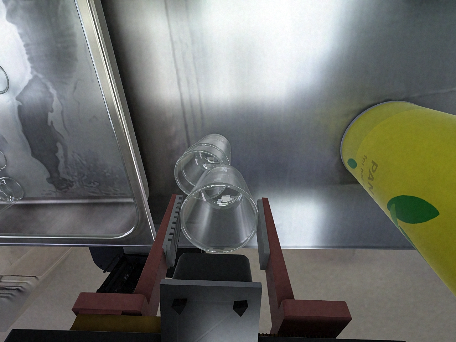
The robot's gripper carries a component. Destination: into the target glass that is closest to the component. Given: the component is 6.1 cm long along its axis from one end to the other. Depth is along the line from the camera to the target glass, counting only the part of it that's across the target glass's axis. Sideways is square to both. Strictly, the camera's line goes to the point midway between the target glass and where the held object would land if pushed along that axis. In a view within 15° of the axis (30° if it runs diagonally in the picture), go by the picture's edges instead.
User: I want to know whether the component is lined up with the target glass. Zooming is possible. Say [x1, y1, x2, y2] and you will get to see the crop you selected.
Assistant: [150, 90, 310, 250]
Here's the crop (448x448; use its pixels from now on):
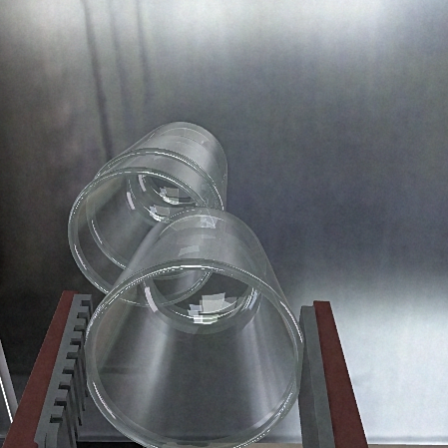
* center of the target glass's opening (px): (141, 242)
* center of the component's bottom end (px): (201, 265)
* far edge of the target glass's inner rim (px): (120, 297)
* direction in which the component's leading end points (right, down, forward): [0.01, -0.34, 0.94]
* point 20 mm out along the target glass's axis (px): (127, 270)
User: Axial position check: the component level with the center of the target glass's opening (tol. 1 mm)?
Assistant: no
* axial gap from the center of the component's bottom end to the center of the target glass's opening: 11.2 mm
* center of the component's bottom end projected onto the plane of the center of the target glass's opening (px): (206, 249)
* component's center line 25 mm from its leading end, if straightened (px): (189, 306)
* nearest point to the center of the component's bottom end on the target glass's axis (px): (133, 257)
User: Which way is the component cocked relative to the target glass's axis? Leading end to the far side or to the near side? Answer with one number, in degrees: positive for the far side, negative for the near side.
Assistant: 7
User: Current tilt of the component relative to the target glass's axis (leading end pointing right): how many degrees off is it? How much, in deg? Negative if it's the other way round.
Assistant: -4
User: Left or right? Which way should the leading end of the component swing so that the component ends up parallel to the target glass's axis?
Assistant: right
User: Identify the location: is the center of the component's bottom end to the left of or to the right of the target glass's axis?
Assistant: right
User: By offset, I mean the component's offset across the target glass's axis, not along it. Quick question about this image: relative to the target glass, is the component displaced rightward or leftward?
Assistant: It's displaced rightward.
